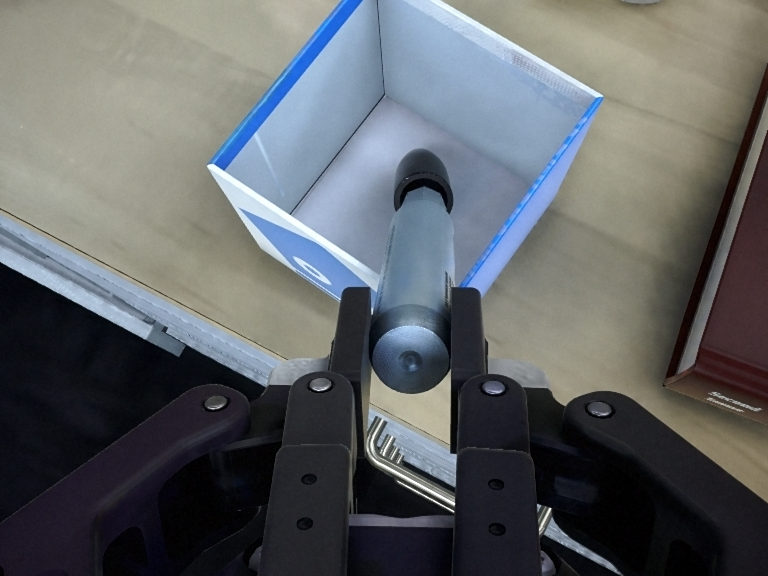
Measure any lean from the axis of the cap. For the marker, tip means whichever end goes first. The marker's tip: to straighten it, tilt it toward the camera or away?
Toward, by 1.9°.
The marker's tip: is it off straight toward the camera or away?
Away, by 1.9°.
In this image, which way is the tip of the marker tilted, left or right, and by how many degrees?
Right, 3.2 degrees
